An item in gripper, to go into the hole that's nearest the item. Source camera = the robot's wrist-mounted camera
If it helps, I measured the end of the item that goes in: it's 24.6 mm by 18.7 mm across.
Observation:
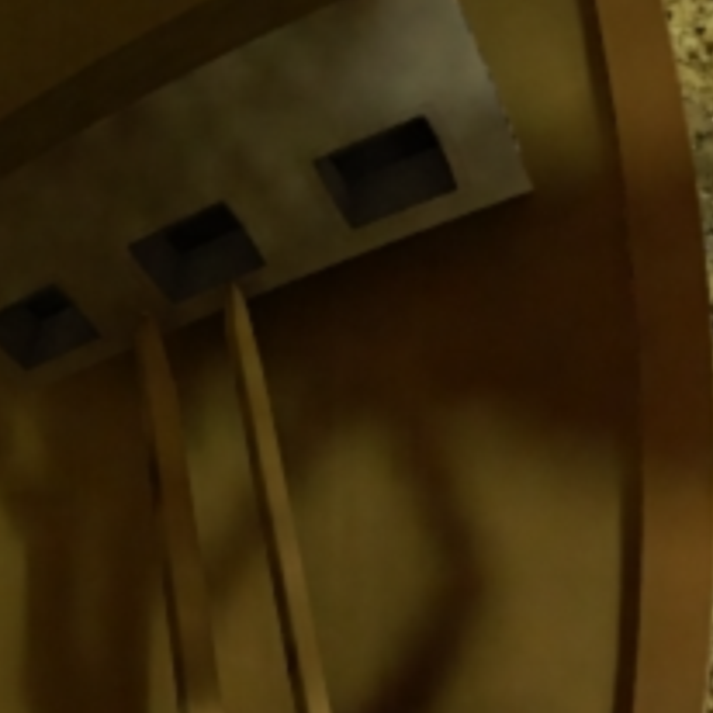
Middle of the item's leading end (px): [190, 304]
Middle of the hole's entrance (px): [196, 255]
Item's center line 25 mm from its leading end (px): [204, 391]
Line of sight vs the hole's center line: 37°
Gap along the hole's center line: 2.1 mm
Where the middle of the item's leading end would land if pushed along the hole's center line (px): [190, 298]
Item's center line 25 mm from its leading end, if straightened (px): [182, 378]

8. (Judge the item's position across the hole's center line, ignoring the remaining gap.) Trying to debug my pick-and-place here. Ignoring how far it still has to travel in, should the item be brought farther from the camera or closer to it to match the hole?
Closer

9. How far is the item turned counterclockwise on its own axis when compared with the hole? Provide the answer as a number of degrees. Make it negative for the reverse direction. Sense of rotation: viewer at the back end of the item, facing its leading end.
-9

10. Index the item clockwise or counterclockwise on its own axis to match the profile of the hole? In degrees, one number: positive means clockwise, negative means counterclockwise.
-9

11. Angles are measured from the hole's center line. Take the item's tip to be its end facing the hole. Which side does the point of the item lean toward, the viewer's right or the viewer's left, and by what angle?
The viewer's left, 12°

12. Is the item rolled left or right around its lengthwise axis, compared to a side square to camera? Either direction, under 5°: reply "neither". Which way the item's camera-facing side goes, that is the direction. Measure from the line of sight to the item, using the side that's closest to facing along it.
Left

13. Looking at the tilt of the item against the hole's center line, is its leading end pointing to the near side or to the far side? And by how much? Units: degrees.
9° to the near side

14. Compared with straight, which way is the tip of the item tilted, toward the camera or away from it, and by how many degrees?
Toward the camera, 9°
